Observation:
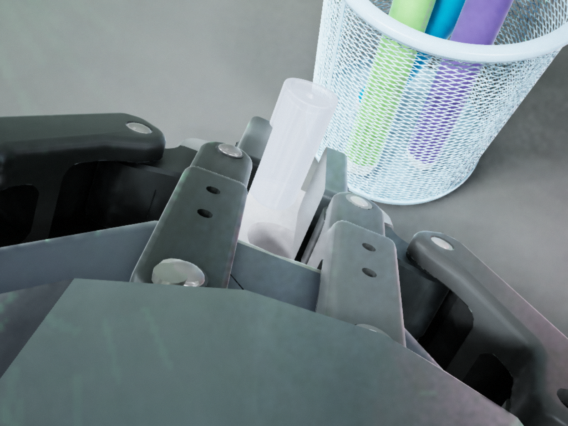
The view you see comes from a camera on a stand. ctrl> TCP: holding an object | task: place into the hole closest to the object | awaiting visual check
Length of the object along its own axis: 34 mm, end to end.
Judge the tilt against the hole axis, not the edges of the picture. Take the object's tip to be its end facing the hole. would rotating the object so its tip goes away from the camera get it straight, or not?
yes

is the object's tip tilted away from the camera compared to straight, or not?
no

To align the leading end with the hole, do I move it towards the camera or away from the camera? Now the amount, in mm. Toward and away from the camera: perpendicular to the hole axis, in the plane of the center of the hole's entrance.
Towards, 1.9 mm

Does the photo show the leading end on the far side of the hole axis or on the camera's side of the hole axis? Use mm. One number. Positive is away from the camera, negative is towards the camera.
1.9

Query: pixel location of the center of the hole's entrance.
(274, 242)

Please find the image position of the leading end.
(271, 193)

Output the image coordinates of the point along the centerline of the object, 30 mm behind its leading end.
(306, 106)

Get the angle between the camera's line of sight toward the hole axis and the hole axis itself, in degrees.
45°

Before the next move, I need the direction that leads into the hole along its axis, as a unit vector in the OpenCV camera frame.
[-0.31, 0.68, 0.66]

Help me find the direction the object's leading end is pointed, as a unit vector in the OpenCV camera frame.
[-0.32, 0.77, 0.55]

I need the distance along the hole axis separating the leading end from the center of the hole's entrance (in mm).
16.2 mm

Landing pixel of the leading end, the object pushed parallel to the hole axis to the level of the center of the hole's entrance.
(256, 229)

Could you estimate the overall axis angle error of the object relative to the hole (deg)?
8°
